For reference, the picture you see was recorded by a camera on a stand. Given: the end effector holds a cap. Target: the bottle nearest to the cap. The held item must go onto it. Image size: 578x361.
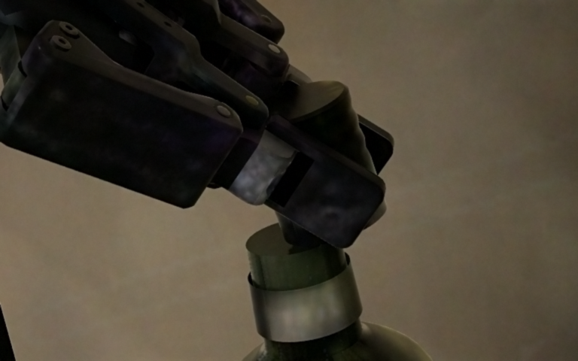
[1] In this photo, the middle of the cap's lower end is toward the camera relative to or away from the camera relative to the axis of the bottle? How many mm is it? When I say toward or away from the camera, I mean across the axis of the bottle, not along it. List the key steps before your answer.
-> Bottom at (335, 220), bottle at (292, 236)
Gap along the axis ≈ 4.8 mm
Pushed straight on, it lands at (338, 236)
Its miss has a component of 9.5 px toward the camera
Scale that way ≈ 1.27 px/mm
Offset = 9.5 / 1.27 = 7.5 mm
Answer: Toward, 7.5 mm

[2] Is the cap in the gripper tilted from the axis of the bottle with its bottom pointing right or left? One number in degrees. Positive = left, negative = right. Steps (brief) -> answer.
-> Bottom at (335, 220)
30 mm back along its center line: (302, 125)
If it were straight, that would be at (315, 122)
The difference has a component of 12.7 px left
At about 3.58 px/mm, that's 12.7 / 3.58 = 3.5 mm
Its upper end leans asin(3.5 / 30) = 7° that way, so its bottom points right
Answer: -7
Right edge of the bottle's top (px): (338, 226)
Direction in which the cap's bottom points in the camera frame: [0.31, 0.89, 0.33]
